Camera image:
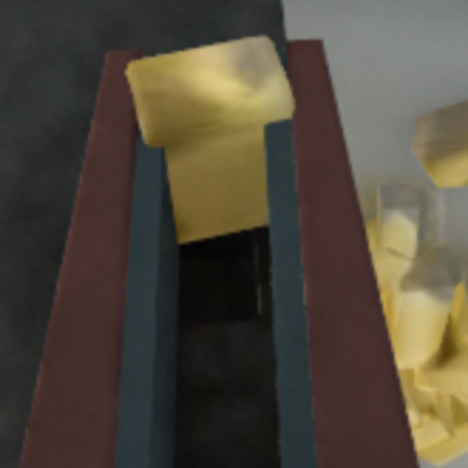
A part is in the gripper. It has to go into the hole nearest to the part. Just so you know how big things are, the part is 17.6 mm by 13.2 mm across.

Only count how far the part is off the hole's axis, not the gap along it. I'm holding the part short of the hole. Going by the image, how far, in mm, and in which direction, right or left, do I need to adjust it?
6.5 mm, left

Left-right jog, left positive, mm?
6.5 mm

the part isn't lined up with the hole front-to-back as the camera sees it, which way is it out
back, away from the camera

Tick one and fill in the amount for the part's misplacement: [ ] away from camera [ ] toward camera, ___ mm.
Away from camera, 4.3 mm

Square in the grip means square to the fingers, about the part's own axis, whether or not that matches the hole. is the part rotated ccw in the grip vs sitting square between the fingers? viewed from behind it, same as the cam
yes

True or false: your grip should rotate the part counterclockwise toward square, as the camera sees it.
False

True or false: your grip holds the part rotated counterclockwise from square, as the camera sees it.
True

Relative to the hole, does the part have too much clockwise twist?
No.
